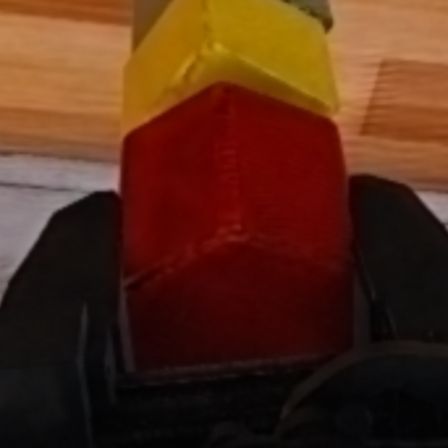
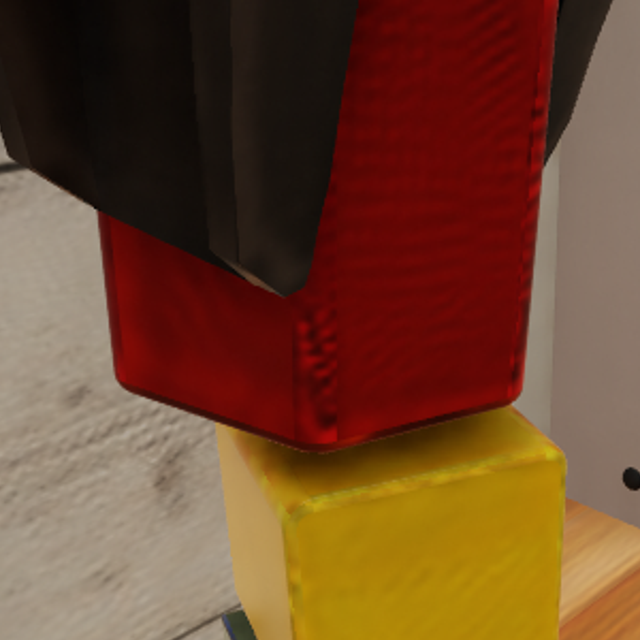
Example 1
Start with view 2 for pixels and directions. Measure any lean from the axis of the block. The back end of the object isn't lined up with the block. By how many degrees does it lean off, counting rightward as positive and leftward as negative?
+3°

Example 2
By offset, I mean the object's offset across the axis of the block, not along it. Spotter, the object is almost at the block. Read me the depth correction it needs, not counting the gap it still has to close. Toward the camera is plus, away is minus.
+3 mm

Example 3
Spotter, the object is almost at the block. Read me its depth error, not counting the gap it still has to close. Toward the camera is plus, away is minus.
-3 mm

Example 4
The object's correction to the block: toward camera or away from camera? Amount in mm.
Toward camera, 3 mm.

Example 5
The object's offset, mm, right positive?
-5 mm

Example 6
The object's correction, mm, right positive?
5 mm

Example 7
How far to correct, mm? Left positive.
-5 mm

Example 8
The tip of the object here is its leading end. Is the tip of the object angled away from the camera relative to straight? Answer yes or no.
yes

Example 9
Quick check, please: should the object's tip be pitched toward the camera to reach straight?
Yes
